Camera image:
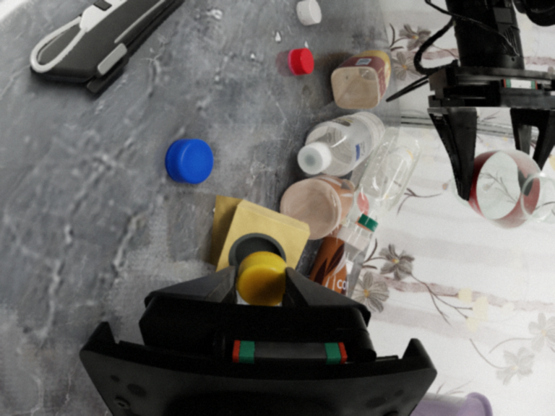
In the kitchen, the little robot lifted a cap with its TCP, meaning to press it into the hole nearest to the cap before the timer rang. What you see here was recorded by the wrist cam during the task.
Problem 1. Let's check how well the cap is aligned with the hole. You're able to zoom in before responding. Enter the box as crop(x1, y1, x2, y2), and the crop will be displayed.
crop(180, 210, 310, 340)
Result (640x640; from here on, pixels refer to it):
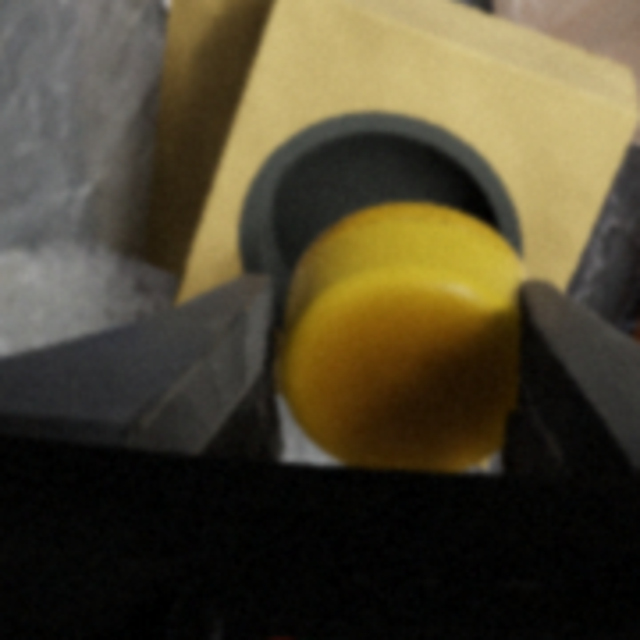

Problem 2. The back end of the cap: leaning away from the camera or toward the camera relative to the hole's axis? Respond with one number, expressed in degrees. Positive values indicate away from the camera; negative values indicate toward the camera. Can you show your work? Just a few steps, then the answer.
Leading end at (411, 310)
10 mm back along its center line: (409, 354)
If it were straight, that would be at (403, 345)
The difference has a component of 7.4 px away from the camera
At about 7.55 px/mm, that's 7.4 / 7.55 = 1.0 mm
Its back end leans asin(1.0 / 10) = 6° that way, so its leading end points toward the camera
Final answer: +6

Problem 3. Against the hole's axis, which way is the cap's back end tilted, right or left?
right

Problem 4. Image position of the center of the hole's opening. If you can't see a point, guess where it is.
(378, 248)

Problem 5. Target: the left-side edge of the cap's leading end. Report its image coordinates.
(290, 283)

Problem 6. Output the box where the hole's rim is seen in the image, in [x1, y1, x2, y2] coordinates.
[258, 131, 501, 357]

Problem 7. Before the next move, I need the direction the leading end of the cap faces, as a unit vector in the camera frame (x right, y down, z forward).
[-0.03, -0.32, 0.95]

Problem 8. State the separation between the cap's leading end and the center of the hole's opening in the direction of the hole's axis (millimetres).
17.5

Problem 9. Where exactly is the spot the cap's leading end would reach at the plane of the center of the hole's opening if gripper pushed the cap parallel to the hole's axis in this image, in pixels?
(423, 256)
